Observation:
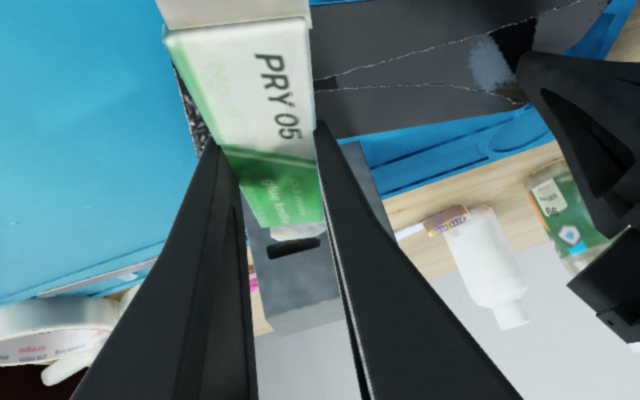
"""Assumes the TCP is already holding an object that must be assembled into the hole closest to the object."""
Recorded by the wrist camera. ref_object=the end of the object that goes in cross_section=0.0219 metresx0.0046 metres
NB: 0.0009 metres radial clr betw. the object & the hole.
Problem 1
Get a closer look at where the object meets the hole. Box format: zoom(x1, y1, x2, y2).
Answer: zoom(240, 80, 480, 320)
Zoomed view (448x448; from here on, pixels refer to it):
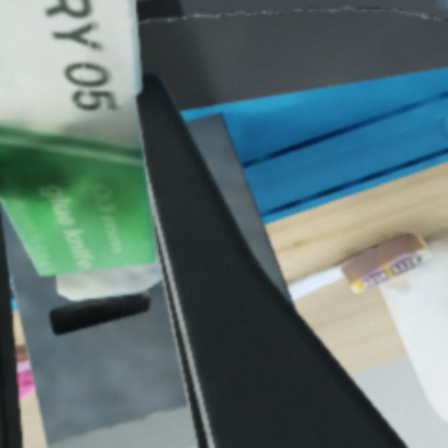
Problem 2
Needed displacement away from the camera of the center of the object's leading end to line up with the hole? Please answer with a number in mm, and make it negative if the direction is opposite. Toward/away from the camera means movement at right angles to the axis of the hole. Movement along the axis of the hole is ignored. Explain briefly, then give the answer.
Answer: Leading end at x=109, y=296, hole at x=101, y=309
Gap along the axis ≈ 23.6 mm
Pushed straight in, it lands at x=118, y=333
Its miss has a component of 26.9 px closer to the camera
Scale that way ≈ 4.18 px/mm
Offset = 26.9 / 4.18 = 6.4 mm
So: 6.4
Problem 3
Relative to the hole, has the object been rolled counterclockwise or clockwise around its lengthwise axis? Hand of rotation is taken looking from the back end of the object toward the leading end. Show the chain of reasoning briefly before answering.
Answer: Across its leading end, its midline runs from x=72, y=301 to x=146, y=291
Matched to the hole, that would run from x=73, y=306 to x=145, y=286
So it's rolled about 7° clockwise
So: Clockwise
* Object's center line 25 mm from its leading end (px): x=96, y=245
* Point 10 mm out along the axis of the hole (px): x=97, y=294
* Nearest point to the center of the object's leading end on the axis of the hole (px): x=90, y=270
